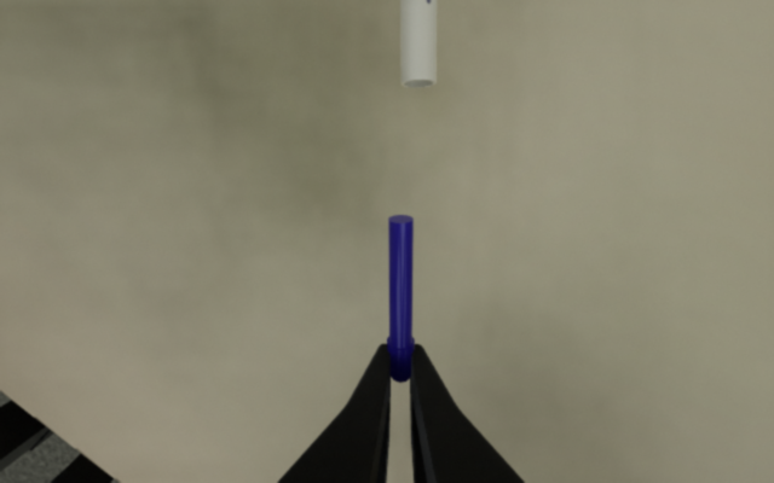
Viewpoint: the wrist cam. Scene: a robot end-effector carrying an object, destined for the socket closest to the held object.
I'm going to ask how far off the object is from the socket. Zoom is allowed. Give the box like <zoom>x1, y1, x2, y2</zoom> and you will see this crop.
<zoom>230, 60, 590, 420</zoom>
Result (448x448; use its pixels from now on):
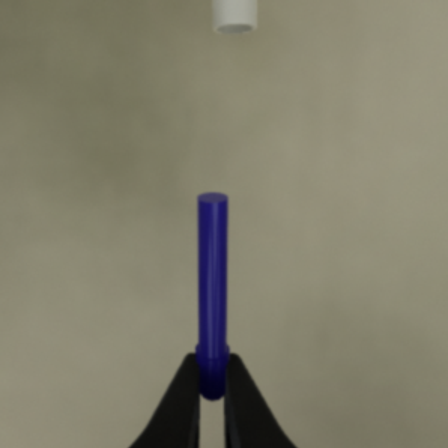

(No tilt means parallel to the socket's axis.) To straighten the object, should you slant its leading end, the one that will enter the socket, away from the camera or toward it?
away

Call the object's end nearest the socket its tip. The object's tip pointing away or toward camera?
toward

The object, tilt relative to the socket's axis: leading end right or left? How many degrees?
Right, 1 degree

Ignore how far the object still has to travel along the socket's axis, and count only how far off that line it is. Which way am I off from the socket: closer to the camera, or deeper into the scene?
Closer to the camera.

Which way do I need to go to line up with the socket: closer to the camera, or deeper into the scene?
Deeper into the scene.

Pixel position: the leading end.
x=212, y=197

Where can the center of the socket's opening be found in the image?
x=234, y=29

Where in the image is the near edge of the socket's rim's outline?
x=235, y=24

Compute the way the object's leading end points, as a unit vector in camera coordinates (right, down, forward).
[-0.02, -0.92, -0.40]

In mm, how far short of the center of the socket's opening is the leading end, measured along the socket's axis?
31.4 mm

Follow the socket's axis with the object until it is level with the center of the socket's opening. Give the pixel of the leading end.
x=210, y=22
